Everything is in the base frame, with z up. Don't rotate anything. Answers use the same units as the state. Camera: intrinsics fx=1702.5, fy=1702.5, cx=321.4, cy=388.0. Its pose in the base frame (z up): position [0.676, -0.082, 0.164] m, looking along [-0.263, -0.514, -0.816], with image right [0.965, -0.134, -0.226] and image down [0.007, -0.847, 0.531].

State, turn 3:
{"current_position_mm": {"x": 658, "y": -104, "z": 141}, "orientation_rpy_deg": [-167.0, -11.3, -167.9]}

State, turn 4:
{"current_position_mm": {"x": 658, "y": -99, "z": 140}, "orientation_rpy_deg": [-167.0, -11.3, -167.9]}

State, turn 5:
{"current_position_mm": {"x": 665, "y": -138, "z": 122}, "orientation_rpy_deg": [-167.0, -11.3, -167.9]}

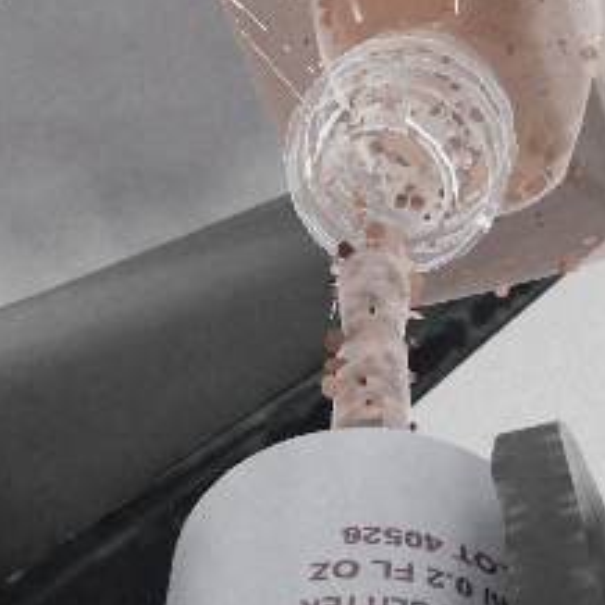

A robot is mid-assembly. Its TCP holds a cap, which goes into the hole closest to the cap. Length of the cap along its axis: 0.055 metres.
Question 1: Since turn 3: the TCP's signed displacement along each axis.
{"x": 7, "y": -34, "z": -19}
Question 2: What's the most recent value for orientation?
[-167.0, -11.3, -167.9]
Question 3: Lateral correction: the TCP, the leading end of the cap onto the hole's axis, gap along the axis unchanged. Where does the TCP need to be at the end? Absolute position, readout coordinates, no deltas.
{"x": 664, "y": -138, "z": 122}
